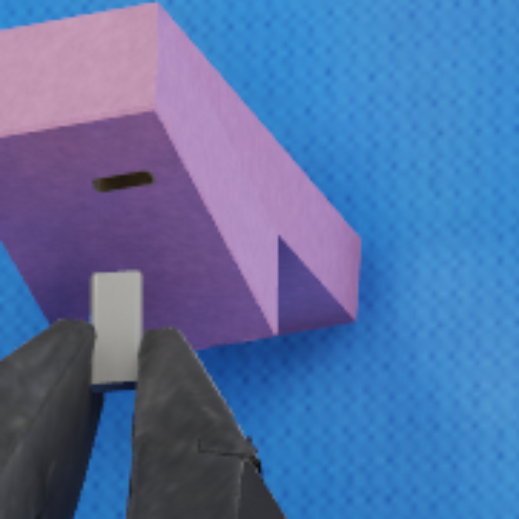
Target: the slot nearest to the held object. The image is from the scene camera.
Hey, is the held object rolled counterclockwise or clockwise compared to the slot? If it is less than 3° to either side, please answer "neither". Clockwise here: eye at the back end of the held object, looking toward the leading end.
Clockwise
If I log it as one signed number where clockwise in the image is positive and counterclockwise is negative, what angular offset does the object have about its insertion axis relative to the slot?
11°
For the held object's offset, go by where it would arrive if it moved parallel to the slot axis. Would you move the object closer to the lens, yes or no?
Yes
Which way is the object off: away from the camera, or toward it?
away
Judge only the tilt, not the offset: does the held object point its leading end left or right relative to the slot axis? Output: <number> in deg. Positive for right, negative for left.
-1
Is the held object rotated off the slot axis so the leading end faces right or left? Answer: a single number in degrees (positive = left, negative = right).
1
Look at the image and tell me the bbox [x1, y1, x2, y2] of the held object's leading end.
[90, 271, 141, 282]
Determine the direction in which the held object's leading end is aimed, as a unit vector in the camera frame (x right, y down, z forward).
[0.02, -0.82, 0.57]
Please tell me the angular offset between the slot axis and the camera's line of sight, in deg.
54°
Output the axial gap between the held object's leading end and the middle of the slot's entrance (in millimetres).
8.2 mm
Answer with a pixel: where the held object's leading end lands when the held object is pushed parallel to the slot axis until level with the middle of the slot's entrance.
(117, 209)
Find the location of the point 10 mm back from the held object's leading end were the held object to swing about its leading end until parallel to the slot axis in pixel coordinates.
(114, 361)
